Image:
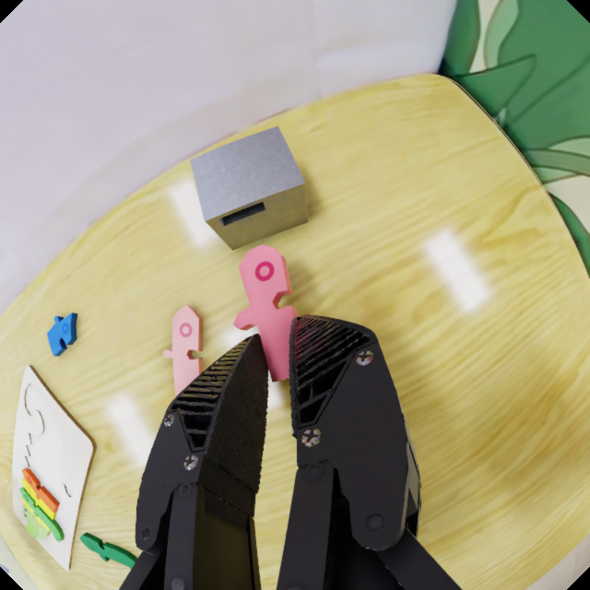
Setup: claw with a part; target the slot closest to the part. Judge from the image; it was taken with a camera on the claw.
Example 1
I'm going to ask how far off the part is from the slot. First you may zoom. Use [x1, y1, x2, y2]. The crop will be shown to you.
[130, 130, 400, 400]
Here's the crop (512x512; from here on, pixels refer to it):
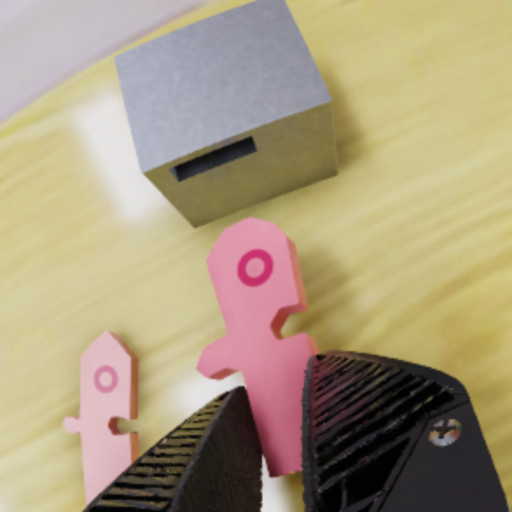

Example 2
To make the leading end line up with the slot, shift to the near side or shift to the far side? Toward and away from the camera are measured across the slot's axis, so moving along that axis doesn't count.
far side

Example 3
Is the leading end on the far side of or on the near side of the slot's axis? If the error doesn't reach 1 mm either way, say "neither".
near side

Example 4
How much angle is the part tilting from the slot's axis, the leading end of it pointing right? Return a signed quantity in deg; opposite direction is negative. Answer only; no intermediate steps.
3

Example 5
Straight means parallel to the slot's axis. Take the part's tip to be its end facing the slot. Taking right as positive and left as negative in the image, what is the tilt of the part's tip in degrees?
3°

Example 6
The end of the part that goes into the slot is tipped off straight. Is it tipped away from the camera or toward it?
away

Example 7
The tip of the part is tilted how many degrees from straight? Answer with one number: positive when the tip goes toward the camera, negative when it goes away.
-8°

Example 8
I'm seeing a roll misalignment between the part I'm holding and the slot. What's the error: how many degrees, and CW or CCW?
11° CCW

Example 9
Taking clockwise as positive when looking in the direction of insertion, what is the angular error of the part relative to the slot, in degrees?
-11°
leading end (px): [242, 227]
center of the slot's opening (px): [213, 159]
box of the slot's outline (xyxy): [168, 135, 257, 182]
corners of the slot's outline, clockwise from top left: [168, 169], [251, 135], [257, 151], [178, 182]
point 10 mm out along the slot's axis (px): [223, 188]
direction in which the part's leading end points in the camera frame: [-0.29, -0.91, 0.30]
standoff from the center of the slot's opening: 24.0 mm
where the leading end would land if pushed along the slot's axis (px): [218, 154]
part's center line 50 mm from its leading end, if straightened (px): [304, 404]
